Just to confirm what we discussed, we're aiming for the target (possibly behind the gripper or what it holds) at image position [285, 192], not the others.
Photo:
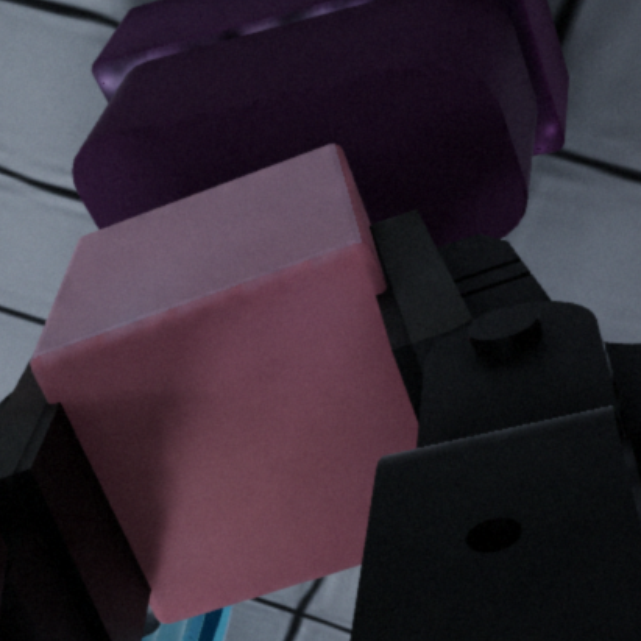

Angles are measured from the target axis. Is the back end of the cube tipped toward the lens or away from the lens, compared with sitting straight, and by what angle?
Toward the lens, 23°
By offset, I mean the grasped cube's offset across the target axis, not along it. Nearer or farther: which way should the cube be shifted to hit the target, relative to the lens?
Nearer
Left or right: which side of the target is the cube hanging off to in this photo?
right
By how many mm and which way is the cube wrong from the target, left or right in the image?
1.2 mm right
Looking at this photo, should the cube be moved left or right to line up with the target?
It should be moved left.
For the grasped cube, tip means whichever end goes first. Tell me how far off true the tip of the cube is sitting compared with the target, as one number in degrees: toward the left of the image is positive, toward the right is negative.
8°
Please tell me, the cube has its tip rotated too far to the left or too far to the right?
Too far to the left.
